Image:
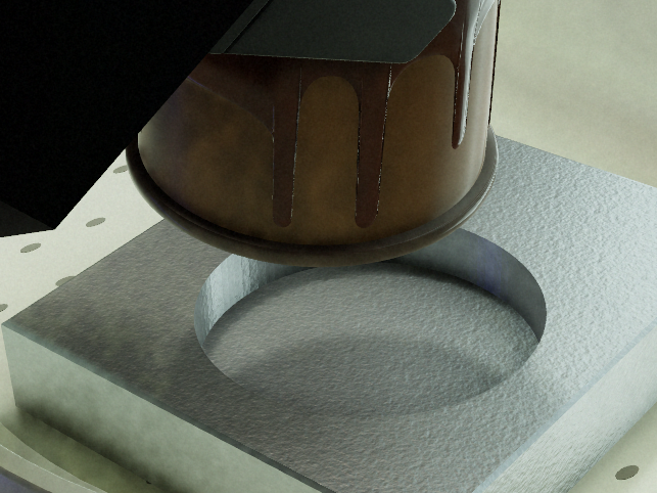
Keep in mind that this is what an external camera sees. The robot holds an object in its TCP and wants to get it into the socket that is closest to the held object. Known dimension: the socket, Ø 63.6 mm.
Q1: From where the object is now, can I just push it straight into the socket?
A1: No. Swing the object's rear end 5° to the left and 5° further from the camera, pivoting on its bottom. Shift the object 9.5 mm to the right and 3.4 mm further from the camera. Then push it straight in.
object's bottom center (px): [309, 153]
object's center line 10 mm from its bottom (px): [313, 103]
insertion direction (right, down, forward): [0.08, 0.80, 0.59]
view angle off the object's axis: 55°
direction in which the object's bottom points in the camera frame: [0.00, 0.74, 0.67]
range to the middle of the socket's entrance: 28.6 cm
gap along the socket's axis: 34.6 mm
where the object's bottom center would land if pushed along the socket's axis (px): [315, 319]
